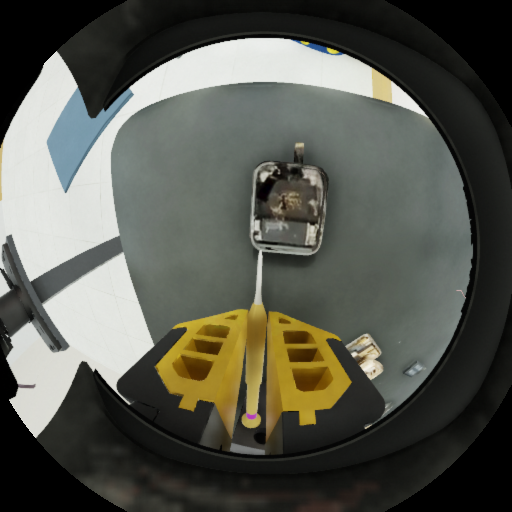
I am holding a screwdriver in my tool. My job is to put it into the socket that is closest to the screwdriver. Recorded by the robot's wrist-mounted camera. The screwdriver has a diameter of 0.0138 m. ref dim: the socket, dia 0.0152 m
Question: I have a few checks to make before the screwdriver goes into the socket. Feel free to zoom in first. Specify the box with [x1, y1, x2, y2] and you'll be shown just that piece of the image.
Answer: [200, 370, 300, 470]
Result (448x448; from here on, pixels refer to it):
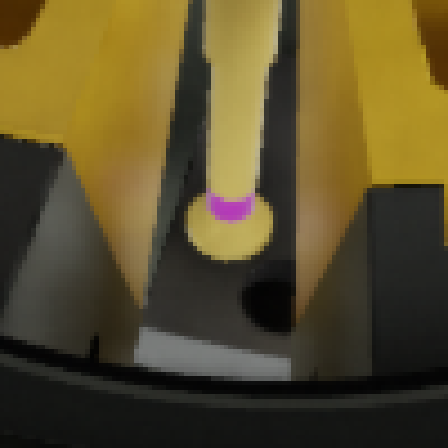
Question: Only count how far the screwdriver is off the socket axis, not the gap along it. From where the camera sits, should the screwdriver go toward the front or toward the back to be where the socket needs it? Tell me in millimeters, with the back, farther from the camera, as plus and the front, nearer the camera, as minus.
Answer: -5 mm
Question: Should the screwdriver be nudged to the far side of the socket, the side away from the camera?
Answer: No
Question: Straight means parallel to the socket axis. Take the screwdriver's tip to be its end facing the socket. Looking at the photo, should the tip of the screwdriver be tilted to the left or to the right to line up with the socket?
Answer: To the left.
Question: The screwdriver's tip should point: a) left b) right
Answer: a
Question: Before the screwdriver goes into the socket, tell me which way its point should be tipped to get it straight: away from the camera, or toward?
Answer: Away
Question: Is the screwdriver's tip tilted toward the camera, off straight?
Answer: Yes.
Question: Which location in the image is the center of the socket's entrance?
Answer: (285, 295)
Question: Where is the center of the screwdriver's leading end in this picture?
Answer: (229, 230)
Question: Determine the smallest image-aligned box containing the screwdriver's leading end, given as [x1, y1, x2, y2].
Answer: [186, 198, 271, 263]
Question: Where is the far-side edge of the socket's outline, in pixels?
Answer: (298, 260)
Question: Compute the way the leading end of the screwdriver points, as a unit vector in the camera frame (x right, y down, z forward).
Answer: [-0.04, 0.98, 0.19]
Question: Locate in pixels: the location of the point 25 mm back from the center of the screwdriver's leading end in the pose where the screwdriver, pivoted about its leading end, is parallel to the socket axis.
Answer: (245, 175)
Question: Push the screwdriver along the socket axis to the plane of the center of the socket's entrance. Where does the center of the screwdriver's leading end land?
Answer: (223, 249)
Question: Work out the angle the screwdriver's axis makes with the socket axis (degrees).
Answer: 11
